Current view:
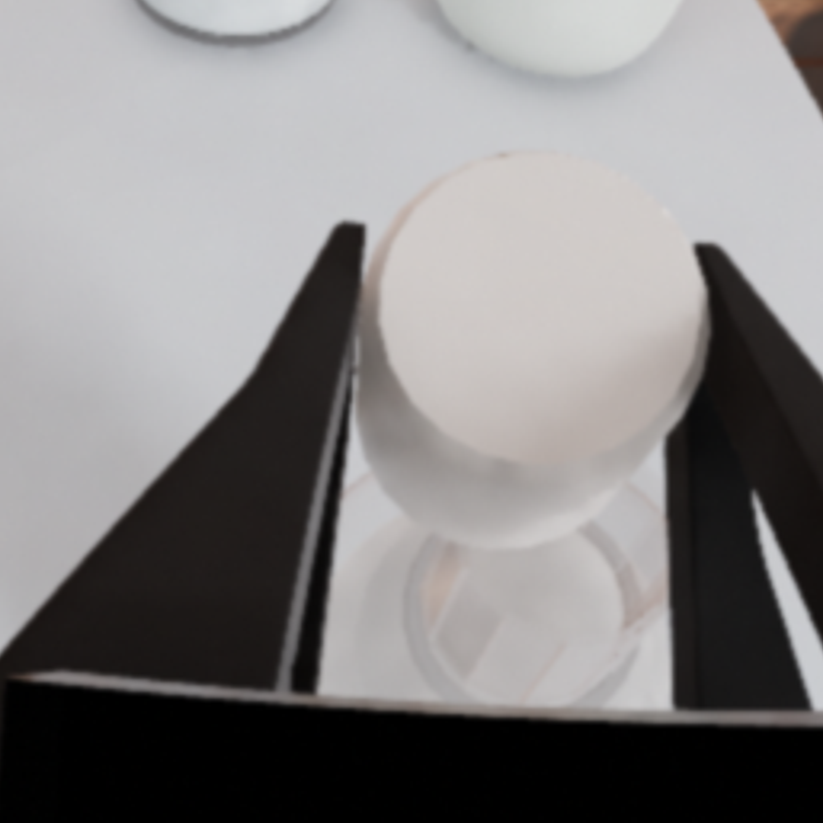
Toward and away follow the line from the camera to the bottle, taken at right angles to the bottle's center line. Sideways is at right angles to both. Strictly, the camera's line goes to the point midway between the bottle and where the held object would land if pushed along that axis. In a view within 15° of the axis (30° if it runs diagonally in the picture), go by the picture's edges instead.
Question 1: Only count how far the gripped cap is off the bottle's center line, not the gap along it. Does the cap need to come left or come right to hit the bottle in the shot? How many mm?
Right, 15.3 mm
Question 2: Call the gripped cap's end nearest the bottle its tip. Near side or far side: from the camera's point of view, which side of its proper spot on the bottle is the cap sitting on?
Far side
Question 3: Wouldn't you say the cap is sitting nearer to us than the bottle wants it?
No
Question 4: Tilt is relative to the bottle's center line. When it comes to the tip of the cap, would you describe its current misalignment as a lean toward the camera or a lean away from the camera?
Away
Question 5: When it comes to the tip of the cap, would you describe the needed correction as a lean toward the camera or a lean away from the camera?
Toward
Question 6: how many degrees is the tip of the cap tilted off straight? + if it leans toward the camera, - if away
-14°
